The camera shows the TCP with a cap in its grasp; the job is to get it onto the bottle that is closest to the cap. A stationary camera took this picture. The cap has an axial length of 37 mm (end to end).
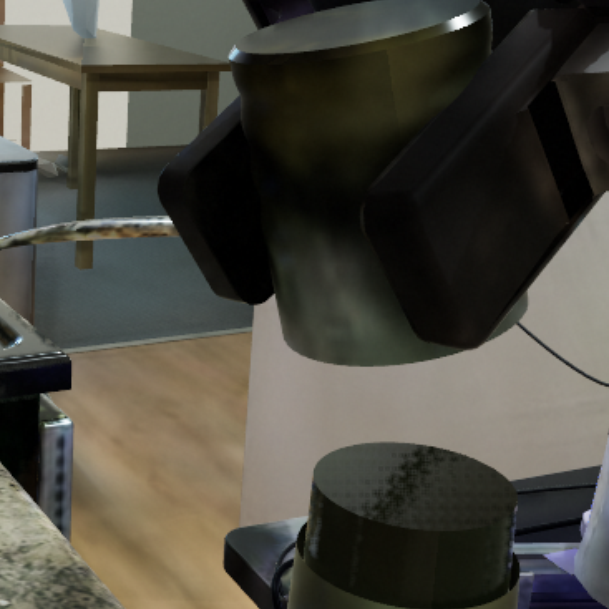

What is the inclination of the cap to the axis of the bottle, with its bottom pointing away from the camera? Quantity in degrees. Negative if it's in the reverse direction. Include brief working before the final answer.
If it were straight, the cap would be seen about 73° from end-on
It's seen about 68° from end-on
Its top leans 73 - 68 = 5° closer to the camera, so its bottom points farther from the camera
So: 5

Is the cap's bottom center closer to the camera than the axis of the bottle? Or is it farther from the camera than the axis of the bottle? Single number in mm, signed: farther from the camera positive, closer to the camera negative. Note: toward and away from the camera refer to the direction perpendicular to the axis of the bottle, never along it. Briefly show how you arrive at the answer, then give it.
Bottom at (403, 313), bottle at (414, 483)
Gap along the axis ≈ 25.9 mm
Pushed straight on, it lands at (384, 501)
Its miss has a component of 22.5 px closer to the camera
Scale that way ≈ 3.18 px/mm
Offset = 22.5 / 3.18 = 7.1 mm
So: -7.1

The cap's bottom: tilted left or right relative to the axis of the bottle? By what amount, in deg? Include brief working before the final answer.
Bottom at (403, 313)
30 mm back along its center line: (365, 82)
If it were straight, that would be at (426, 76)
The difference has a component of 59.7 px left
At about 8.44 px/mm, that's 59.7 / 8.44 = 7.1 mm
Its top leans asin(7.1 / 30) = 14° that way, so its bottom points right
So: 14 degrees right
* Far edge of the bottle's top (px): (417, 443)
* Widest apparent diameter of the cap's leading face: 248 px
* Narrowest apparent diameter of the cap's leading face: 92 px
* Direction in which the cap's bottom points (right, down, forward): [0.20, 0.93, 0.29]
